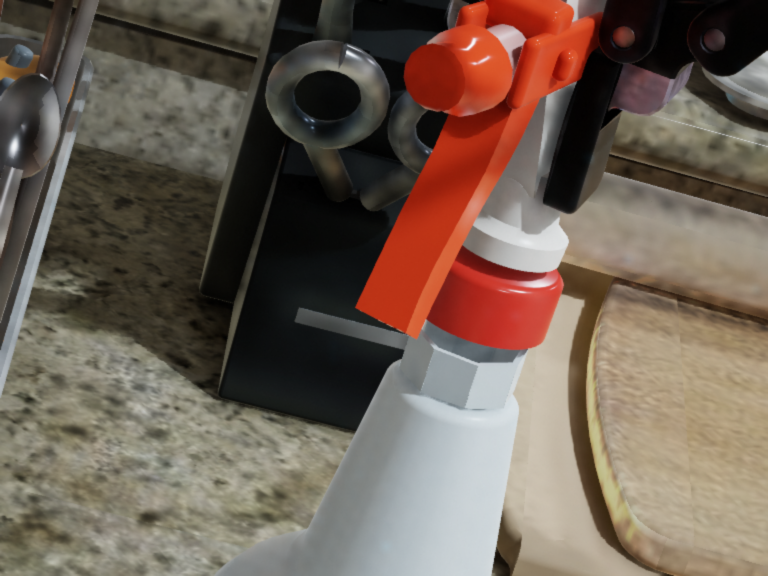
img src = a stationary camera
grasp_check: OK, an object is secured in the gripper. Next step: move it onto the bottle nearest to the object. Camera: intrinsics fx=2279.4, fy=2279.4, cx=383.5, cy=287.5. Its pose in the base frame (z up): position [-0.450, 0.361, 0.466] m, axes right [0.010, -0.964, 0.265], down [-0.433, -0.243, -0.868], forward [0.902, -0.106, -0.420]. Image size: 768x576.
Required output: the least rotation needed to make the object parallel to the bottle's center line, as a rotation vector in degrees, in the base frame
[-1, -2, 0]
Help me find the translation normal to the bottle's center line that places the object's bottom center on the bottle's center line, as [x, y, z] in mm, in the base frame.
[-4.6, 0.5, 0.0]
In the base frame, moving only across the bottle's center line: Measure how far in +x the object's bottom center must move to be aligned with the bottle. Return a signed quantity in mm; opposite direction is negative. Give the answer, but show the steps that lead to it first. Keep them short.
Move right ≈ 0.2 mm, along [-0.16, -0.99, 0.00]
Move away from the camera ≈ -4.6 mm, along [0.99, -0.16, 0.00]
x: 0.2 × -0.16 + -4.6 × 0.99 = -4.6 mm
=> -4.6
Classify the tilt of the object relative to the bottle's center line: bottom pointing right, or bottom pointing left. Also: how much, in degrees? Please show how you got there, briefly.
Bottom at [477, 313]
50 mm back along its center line: [545, 116]
If it were straight, that would be at [541, 117]
The difference has a component of 3.4 px right
At about 4.54 px/mm, that's 3.4 / 4.54 = 0.7 mm
Its tail end leans asin(0.7 / 50) = 1° that way, so its bottom points left
=> left, 1 degree
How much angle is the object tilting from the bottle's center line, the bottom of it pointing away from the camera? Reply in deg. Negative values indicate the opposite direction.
-2
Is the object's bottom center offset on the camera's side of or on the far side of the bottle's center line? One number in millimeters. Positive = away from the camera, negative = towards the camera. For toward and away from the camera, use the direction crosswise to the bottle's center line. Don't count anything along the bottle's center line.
4.6
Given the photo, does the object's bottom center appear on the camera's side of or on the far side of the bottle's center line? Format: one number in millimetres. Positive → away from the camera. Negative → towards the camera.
4.6
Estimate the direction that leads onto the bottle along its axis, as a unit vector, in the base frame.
[0.00, 0.00, -1.00]
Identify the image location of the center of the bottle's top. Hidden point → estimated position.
[470, 336]
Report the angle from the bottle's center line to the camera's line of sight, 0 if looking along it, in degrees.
65 degrees
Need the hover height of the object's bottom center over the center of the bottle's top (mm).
3.8 mm
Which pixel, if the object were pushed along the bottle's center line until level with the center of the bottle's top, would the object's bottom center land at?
[472, 328]
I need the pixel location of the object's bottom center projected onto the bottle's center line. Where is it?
[475, 322]
